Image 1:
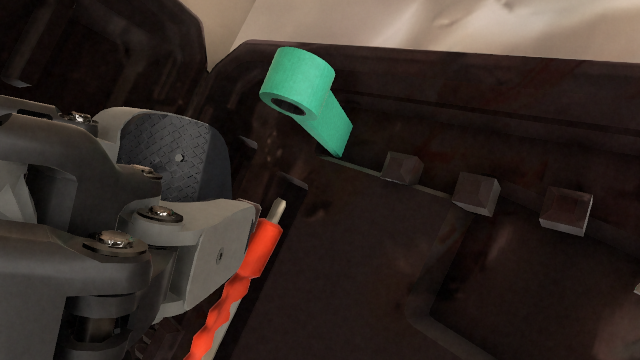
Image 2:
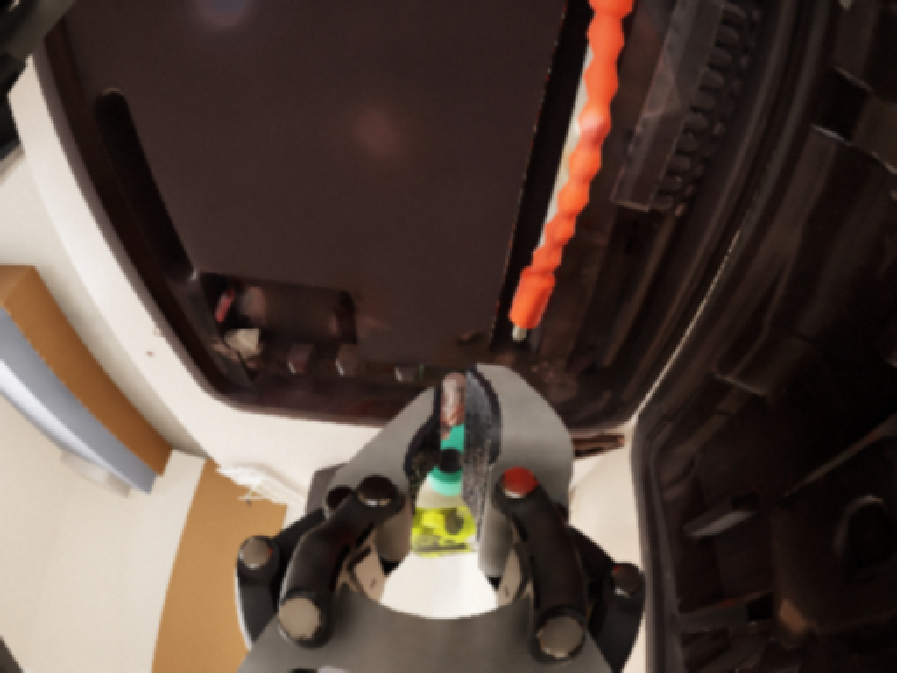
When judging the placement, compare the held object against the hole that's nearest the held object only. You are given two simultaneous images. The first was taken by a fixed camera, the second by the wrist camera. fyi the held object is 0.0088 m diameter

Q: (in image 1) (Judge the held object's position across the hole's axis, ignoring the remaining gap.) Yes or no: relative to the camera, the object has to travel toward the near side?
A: Yes
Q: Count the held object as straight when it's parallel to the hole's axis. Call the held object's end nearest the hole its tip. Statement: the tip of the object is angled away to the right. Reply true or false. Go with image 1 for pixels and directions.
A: false
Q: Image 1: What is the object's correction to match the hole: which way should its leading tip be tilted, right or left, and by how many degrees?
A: Right, 4 degrees
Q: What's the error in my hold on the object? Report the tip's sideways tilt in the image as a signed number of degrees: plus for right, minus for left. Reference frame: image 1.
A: -4°
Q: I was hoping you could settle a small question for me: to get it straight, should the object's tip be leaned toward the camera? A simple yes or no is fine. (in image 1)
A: No
